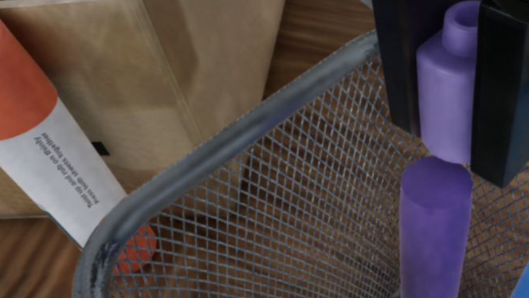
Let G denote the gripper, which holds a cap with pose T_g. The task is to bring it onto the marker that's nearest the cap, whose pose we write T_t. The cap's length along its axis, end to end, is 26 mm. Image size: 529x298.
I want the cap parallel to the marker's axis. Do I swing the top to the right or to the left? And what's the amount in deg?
1 degree right
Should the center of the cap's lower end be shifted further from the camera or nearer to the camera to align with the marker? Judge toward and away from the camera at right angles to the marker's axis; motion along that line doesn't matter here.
nearer
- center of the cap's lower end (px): (461, 135)
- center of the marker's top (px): (436, 181)
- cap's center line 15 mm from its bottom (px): (468, 73)
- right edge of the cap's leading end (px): (502, 139)
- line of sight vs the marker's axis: 40 degrees
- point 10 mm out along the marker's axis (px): (440, 149)
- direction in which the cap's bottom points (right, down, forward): [0.08, 0.58, 0.81]
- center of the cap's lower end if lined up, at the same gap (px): (441, 140)
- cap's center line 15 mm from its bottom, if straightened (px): (470, 73)
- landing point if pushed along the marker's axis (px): (454, 177)
